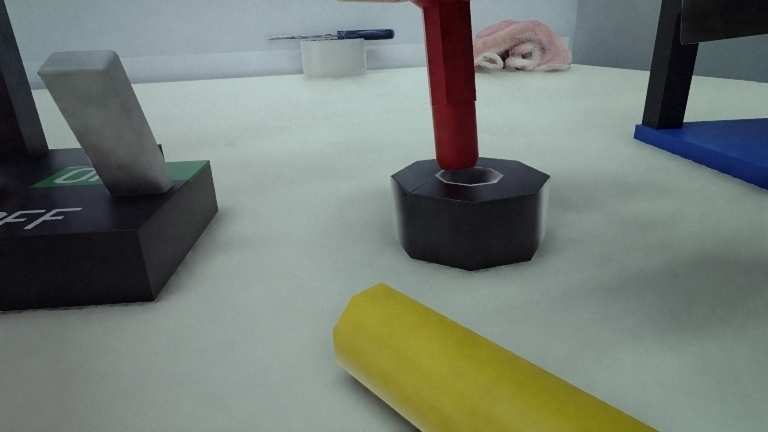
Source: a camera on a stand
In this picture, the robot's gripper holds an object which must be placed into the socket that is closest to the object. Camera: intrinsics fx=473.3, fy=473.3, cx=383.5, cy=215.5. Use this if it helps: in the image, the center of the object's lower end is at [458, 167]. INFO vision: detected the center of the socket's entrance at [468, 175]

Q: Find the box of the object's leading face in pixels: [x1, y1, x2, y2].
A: [438, 163, 477, 171]
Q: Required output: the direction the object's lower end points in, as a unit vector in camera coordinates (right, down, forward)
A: [0.12, 0.96, 0.27]
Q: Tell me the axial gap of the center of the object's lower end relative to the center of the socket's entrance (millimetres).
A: 1.5 mm
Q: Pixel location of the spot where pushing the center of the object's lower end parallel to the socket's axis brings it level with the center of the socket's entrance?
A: [458, 171]
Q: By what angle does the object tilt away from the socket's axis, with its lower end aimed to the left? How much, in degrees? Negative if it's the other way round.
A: -6
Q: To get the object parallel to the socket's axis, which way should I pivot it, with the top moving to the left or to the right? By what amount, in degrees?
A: right, 6 deg
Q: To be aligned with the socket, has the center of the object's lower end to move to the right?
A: yes
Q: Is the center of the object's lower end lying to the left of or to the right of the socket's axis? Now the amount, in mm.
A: left, 3.2 mm
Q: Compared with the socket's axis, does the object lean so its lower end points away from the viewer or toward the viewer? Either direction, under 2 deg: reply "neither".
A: toward
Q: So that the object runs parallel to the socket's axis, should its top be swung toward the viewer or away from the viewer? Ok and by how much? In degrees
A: toward, 5 deg
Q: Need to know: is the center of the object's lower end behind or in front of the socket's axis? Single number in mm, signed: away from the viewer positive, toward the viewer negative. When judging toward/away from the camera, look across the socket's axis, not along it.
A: 3.3
